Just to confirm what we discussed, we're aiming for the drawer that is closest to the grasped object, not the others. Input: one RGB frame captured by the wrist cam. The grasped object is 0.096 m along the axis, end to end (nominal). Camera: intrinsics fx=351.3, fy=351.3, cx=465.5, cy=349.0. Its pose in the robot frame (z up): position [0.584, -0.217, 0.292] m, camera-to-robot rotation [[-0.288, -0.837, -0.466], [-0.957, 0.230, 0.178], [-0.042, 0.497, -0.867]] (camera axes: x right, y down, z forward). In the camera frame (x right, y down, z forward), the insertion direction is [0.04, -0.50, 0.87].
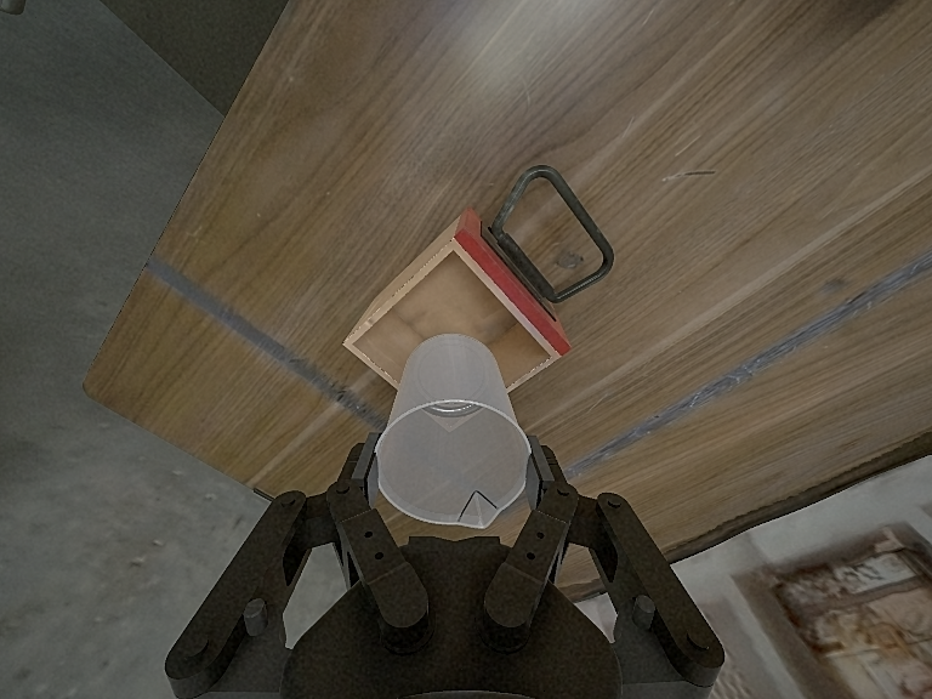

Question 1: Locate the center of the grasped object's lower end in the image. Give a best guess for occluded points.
(451,373)

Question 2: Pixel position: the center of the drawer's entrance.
(451,350)

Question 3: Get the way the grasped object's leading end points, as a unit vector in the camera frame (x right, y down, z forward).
[-0.05, -0.40, 0.91]

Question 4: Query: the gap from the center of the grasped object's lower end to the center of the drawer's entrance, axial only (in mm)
7.1 mm

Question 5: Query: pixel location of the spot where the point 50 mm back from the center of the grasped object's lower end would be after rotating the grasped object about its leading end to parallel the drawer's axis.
(445,420)

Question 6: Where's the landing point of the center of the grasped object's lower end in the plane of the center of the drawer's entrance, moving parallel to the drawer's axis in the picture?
(452,368)

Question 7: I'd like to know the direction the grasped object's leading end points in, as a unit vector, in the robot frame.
[-0.08, 0.11, -0.99]

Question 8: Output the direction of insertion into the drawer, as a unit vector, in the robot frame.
[0.00, 0.00, -1.00]

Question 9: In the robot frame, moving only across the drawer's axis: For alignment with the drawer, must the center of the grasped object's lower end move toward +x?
Yes

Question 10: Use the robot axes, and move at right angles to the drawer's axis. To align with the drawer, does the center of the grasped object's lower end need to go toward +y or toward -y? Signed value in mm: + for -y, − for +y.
+4.1

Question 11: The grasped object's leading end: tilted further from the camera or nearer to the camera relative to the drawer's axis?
Further

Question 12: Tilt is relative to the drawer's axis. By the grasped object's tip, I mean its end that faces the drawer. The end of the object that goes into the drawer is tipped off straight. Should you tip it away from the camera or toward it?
toward

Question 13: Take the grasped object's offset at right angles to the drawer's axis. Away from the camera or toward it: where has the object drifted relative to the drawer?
Away from it

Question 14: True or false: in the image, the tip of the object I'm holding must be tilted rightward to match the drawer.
True
